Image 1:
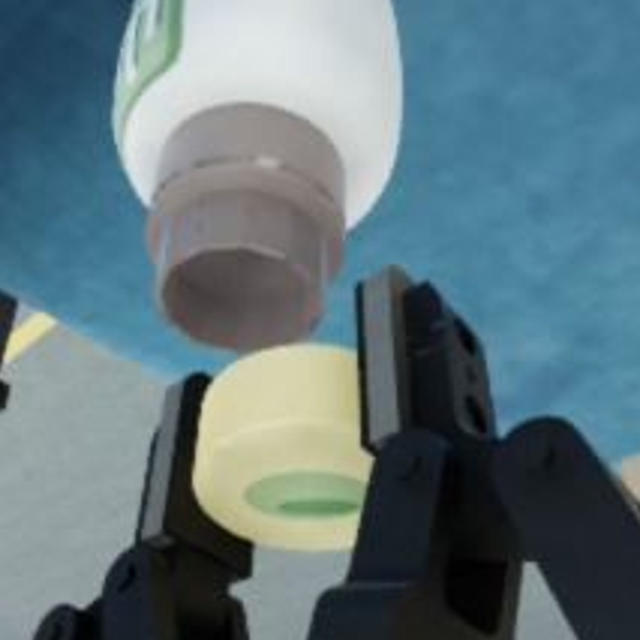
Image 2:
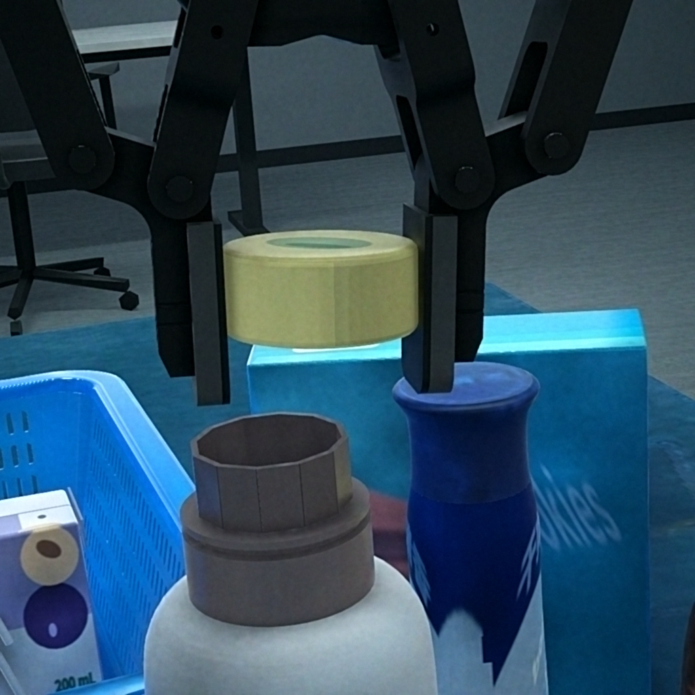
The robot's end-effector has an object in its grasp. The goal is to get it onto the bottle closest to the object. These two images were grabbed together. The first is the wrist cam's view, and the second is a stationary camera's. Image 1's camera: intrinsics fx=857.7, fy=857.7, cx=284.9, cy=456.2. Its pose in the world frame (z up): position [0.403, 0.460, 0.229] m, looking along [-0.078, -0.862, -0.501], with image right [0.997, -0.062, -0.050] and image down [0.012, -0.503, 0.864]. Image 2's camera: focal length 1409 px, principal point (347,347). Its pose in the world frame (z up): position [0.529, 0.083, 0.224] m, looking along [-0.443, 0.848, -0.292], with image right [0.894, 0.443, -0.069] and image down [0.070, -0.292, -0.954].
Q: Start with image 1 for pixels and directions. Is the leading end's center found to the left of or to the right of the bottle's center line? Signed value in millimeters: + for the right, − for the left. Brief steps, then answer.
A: Leading end at (311,414), bottle at (239,303)
Gap along the axis ≈ 25.9 mm
Pushed straight on, it lands at (315,305)
Its miss has a component of 76.2 px to the right
Scale that way ≈ 5.0 px/mm
Offset = 76.2 / 5.0 = 15.2 mm
Answer: 15.2

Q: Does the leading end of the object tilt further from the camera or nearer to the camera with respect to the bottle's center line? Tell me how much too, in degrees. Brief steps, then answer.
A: If it were straight, the object would be seen about 57° from end-on
It's seen about 52° from end-on
Its tail end leans 57 - 52 = 5° nearer to the camera, so its leading end points further from the camera
Answer: 5° further

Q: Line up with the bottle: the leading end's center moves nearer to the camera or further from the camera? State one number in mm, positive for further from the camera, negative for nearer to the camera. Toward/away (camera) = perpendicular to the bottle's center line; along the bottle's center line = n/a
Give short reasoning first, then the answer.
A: Image 1: leading end at (311,414), bottle at (239,303)
Image 2: leading end at (320,329), bottle at (268,439)
Let g be the gap along the axis, d the offset away from image 1's camera, and s the offset to the right in image 1
s ≈ 15.2 mm
In image 1 it looks 18.6 mm out along the axis: 0.77 g + 0.64 d - 0.04 s = 18.6
In image 2 it looks 21.4 mm out along the axis: 0.94 g - 0.28 d - 0.21 s = 21.4
Solving: g = 25.8 mm, d = -1.1 mm
Answer: 1.1

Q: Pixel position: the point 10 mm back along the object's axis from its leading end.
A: (309,459)

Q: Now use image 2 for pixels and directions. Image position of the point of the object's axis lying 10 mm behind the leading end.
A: (319,281)

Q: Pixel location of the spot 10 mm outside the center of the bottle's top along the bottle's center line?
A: (264,395)

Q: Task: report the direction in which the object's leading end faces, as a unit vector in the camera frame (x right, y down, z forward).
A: [0.02, 0.98, 0.22]

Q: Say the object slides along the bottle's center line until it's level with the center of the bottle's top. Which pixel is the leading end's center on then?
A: (329,447)

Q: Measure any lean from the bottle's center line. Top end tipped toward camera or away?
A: away
